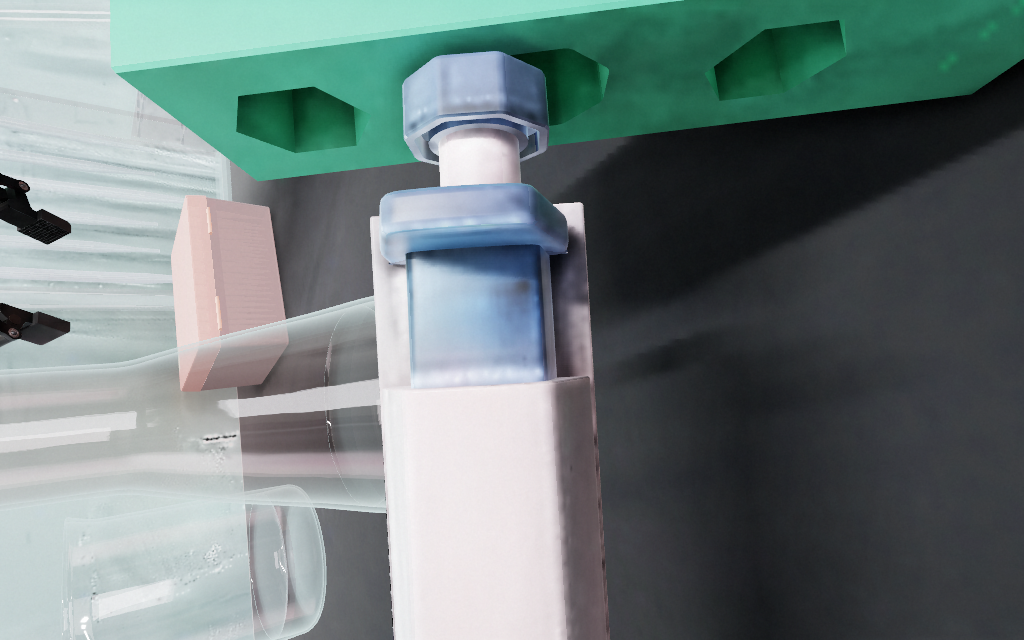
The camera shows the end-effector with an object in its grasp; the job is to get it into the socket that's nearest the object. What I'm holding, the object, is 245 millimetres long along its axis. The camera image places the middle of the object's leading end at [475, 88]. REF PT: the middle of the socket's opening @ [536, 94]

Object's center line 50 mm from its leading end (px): [497, 492]
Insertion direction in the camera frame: [-0.11, -0.99, 0.13]
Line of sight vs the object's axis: 63°
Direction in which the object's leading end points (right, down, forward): [-0.06, -1.00, 0.07]
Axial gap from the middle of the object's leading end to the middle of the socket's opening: 1.4 mm
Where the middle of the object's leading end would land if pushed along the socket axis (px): [474, 77]
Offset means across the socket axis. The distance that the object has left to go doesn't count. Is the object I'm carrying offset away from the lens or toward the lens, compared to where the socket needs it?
It's offset toward the lens.
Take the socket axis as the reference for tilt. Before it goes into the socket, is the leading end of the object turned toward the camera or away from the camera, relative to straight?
toward
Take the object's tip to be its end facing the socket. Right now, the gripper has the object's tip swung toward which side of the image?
Right
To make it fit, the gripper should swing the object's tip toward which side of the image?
Left
